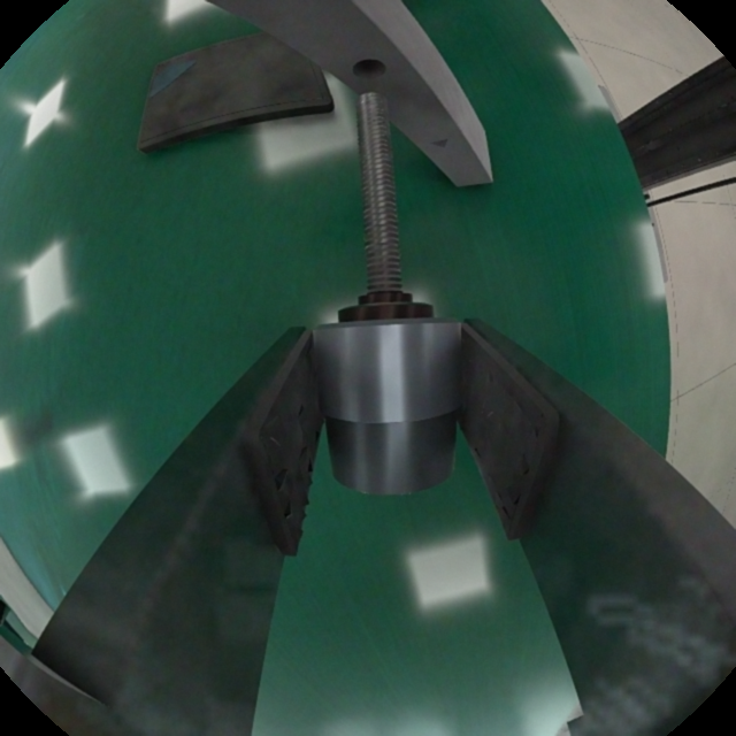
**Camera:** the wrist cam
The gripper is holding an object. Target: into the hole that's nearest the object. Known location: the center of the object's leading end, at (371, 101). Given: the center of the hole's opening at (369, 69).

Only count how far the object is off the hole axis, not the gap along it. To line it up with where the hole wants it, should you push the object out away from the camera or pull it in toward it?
Pull in

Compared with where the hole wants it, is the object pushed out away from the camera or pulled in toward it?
Pushed out

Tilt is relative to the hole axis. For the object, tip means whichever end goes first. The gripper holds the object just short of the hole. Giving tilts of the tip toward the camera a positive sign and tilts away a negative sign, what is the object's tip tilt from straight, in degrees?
-3°

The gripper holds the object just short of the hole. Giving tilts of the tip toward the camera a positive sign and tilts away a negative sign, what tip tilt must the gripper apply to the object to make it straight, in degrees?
+3°

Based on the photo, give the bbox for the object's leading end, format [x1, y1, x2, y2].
[355, 92, 387, 110]

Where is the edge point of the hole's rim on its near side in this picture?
(368, 59)

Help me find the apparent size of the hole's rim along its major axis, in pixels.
34 px

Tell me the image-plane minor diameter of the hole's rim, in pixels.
20 px

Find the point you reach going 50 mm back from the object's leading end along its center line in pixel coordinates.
(384, 284)

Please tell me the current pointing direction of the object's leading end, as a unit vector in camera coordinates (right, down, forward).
[-0.06, -0.99, -0.12]

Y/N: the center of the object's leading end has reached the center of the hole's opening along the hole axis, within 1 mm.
no

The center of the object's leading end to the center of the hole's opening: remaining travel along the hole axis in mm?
9.6 mm

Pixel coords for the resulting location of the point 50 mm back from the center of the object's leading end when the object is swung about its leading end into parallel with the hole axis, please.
(382, 286)

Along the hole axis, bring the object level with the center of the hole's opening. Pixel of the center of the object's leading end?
(369, 76)

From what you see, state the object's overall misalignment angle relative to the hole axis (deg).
4°
